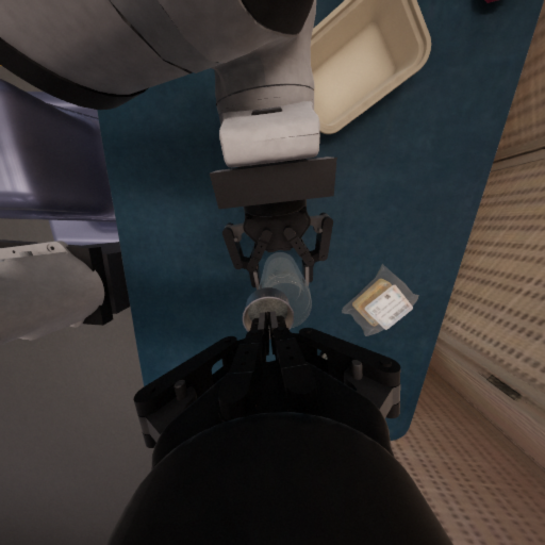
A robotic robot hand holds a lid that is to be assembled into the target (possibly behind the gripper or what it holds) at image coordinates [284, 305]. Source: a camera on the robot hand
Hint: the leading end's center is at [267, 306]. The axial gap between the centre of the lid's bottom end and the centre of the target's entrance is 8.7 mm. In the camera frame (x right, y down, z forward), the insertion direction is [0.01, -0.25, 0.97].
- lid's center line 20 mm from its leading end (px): [268, 318]
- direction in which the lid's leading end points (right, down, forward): [-0.06, -0.39, 0.92]
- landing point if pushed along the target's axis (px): [268, 303]
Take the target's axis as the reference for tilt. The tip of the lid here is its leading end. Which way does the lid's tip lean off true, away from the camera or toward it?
Toward
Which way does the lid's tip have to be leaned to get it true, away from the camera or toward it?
Away
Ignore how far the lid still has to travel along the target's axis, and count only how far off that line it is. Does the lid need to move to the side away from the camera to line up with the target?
Yes
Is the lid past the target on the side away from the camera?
No
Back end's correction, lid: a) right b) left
b
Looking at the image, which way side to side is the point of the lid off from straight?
Left
